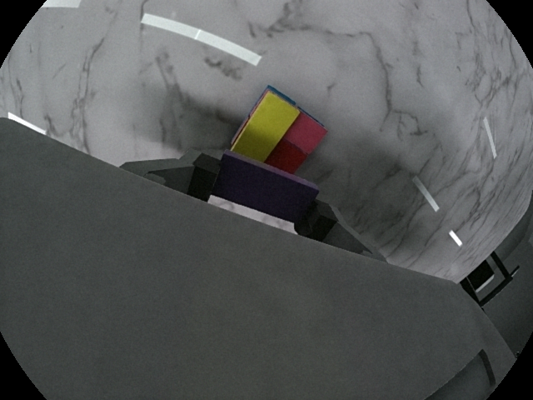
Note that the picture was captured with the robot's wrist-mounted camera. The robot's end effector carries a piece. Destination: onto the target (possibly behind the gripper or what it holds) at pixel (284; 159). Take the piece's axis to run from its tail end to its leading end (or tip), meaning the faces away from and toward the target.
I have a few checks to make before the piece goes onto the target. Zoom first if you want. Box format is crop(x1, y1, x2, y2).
crop(180, 90, 330, 240)
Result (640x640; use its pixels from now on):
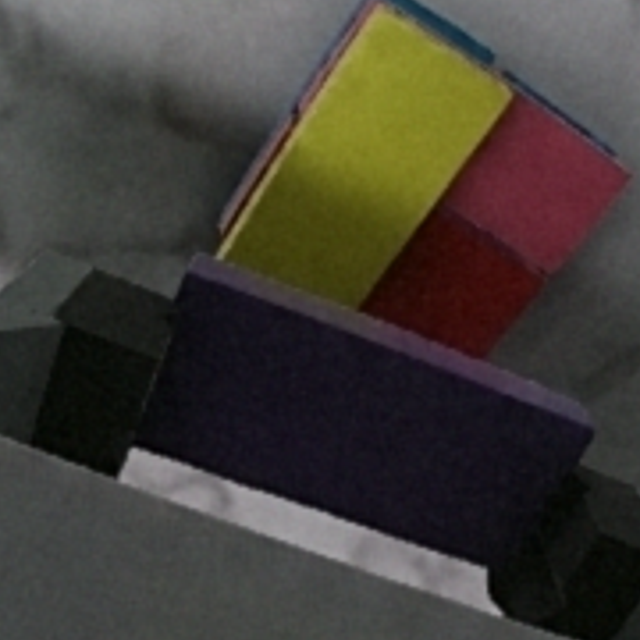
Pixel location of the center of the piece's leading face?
(360, 407)
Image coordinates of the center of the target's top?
(445, 294)
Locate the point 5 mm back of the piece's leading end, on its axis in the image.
(362, 429)
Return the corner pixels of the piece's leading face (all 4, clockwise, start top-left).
(195, 249), (581, 402), (498, 541), (137, 415)
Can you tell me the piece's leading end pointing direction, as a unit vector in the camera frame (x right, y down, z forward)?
[-0.04, -0.50, 0.86]
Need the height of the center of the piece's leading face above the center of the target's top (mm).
35.6
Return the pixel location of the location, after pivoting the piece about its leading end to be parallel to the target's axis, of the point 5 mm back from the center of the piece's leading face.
(363, 434)
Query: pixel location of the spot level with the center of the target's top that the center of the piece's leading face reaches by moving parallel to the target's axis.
(347, 267)
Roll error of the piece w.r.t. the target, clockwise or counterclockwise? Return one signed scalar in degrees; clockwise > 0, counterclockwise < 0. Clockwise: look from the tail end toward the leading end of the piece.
-10
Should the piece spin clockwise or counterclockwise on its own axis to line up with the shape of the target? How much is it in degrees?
10° clockwise
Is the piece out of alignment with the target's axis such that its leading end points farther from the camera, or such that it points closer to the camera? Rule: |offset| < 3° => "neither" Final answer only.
Farther
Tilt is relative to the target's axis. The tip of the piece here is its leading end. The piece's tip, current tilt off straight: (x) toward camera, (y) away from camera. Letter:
y
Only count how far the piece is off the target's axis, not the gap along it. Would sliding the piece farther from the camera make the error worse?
No
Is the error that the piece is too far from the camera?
No
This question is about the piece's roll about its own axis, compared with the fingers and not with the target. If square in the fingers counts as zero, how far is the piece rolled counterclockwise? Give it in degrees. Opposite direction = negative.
1
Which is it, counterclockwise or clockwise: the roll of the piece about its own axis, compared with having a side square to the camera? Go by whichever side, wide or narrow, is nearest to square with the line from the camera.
Clockwise
